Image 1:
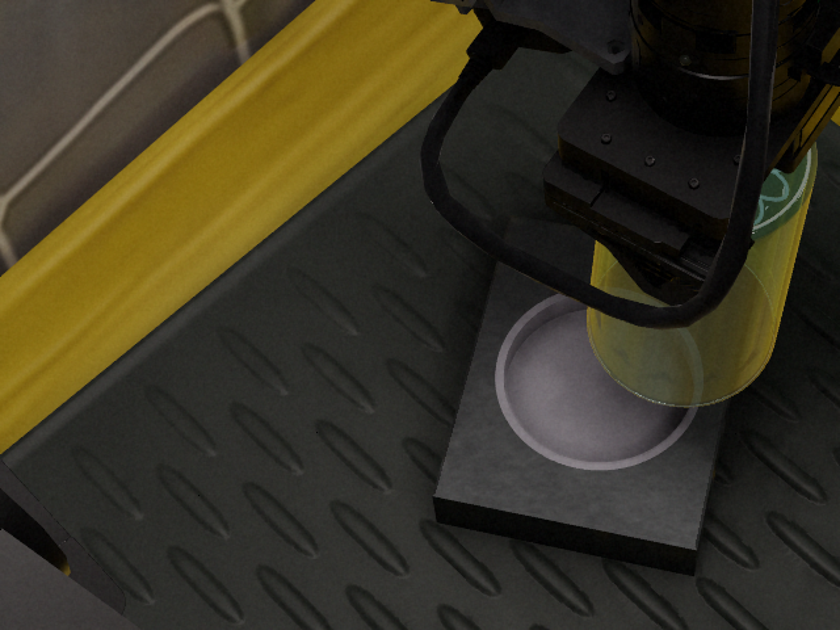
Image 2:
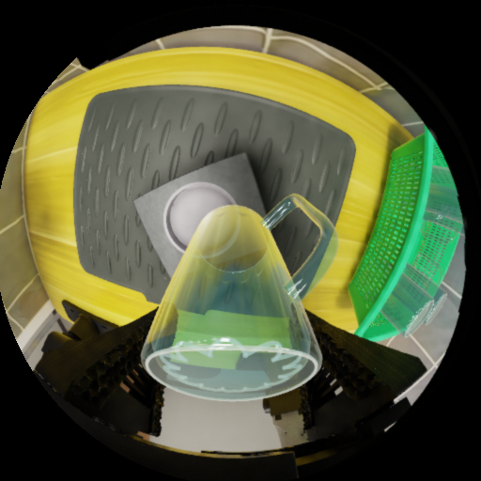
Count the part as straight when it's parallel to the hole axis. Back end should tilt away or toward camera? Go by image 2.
toward
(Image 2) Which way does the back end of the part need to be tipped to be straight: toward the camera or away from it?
The back end needs to be tipped toward the camera.
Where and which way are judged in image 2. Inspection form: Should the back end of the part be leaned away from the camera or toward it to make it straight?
The back end should be leaned 4° toward the camera.
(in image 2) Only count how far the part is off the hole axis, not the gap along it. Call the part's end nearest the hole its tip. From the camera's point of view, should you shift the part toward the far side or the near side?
The near side
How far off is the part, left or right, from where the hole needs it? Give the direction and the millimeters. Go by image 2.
37.4 mm right
